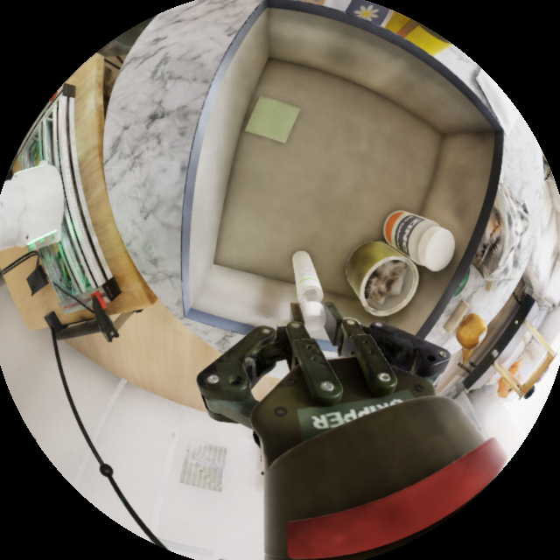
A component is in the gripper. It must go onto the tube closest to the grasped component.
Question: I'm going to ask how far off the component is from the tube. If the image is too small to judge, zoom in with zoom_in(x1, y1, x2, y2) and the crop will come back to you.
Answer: zoom_in(270, 250, 370, 350)
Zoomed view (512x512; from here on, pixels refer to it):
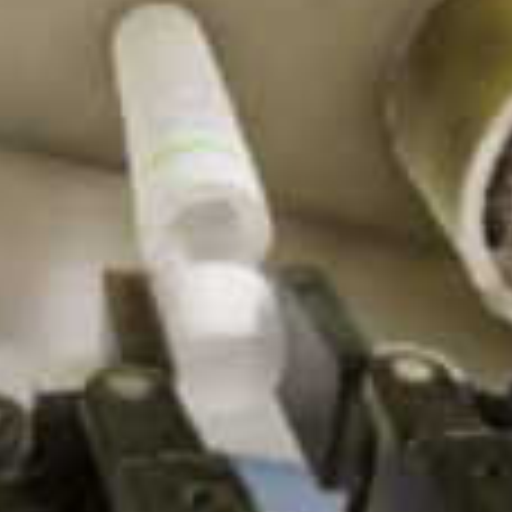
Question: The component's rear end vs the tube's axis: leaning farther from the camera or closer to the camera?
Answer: farther
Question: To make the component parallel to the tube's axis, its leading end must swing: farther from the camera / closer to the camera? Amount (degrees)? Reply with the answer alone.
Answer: farther, 13°
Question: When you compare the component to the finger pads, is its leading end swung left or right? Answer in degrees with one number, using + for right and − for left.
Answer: 1
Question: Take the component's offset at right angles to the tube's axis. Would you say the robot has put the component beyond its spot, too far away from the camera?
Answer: Yes
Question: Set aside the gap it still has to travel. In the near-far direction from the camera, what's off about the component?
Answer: It's too far from the camera.
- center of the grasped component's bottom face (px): [205, 310]
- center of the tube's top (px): [206, 237]
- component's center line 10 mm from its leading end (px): [212, 356]
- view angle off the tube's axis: 33°
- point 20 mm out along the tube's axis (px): [223, 302]
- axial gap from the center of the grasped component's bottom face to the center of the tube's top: 15 mm
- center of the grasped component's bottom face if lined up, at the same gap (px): [218, 284]
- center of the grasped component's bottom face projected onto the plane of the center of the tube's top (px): [194, 261]
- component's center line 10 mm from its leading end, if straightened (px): [213, 346]
